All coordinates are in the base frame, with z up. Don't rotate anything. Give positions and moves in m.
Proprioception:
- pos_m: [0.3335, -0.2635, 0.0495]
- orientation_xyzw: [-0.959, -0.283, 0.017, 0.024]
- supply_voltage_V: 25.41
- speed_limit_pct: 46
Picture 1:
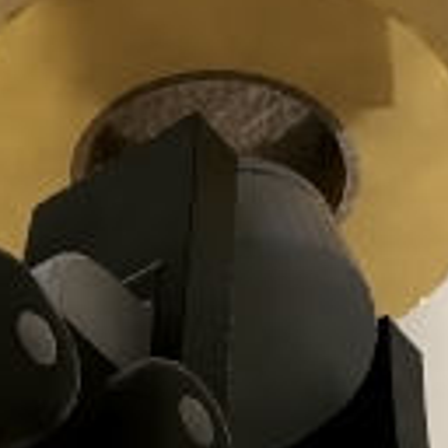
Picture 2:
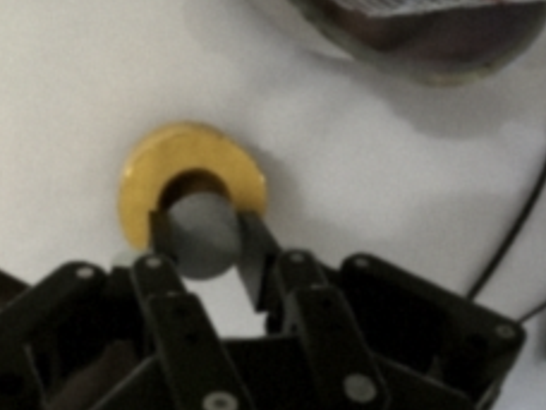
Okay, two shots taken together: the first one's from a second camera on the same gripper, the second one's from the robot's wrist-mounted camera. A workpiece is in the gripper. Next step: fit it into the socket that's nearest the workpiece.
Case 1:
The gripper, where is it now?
[0.3335, -0.2635, 0.0495]

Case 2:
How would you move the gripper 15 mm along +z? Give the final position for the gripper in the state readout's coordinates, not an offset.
[0.3335, -0.2635, 0.0645]

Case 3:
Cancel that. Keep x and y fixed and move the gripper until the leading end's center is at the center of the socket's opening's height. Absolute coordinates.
[0.3335, -0.2635, 0.0335]
